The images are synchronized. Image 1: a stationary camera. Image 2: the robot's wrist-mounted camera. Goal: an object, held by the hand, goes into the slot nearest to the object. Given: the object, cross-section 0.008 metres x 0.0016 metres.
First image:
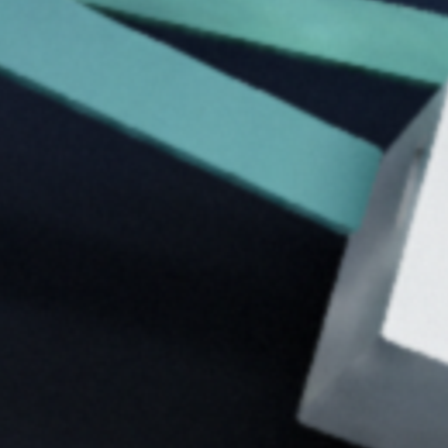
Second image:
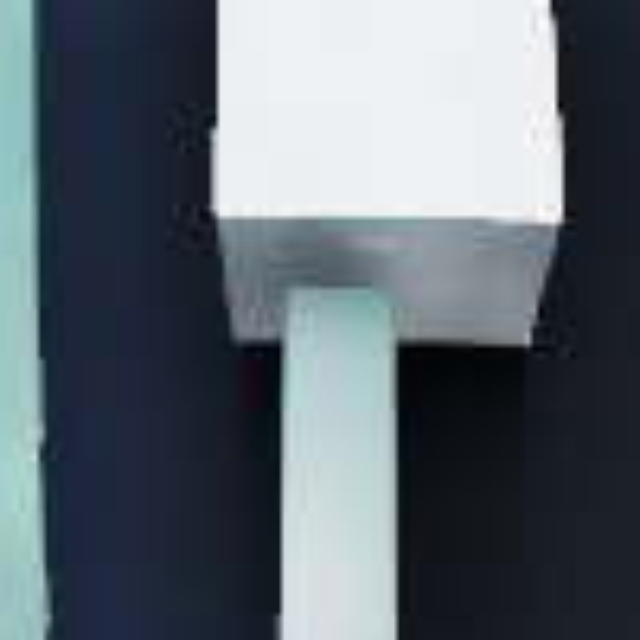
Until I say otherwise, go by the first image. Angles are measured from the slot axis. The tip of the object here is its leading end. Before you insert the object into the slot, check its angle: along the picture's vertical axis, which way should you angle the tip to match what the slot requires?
Up
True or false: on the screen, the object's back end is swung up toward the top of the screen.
True
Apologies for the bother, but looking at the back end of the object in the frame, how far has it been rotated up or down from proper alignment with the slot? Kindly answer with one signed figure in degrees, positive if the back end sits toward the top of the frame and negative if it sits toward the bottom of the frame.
+4°
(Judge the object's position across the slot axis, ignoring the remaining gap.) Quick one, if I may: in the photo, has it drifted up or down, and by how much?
Down, 2.0 mm
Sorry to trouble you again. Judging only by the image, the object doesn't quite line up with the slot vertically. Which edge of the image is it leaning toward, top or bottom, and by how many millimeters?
Bottom, 2.0 mm
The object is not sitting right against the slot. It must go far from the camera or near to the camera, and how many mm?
Near to the camera, by 4.4 mm.
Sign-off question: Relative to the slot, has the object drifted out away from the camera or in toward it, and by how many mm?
Out away from the camera, 4.4 mm
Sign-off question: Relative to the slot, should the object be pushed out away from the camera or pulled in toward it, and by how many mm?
In toward the camera, 4.4 mm
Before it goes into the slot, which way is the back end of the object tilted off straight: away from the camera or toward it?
The back end is tilted 6° toward the camera.
